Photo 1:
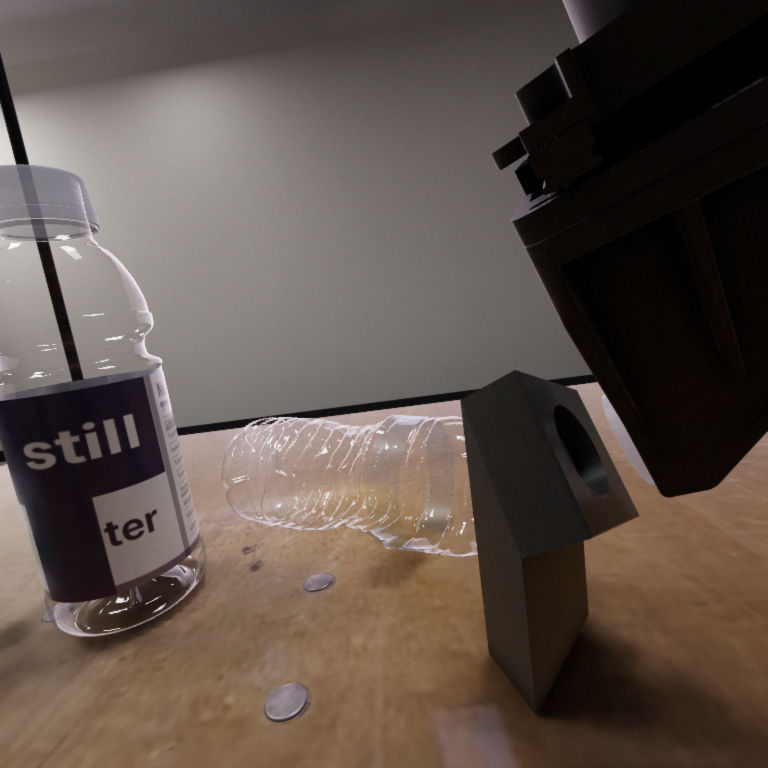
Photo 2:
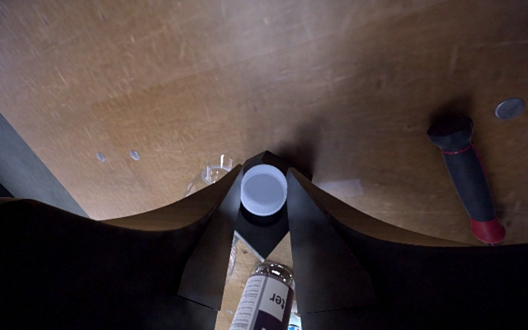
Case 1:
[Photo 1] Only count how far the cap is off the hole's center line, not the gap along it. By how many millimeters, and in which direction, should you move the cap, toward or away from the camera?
1.8 mm toward the camera
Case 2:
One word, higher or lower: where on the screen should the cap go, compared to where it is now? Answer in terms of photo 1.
higher
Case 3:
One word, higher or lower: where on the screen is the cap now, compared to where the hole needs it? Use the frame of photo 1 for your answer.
lower
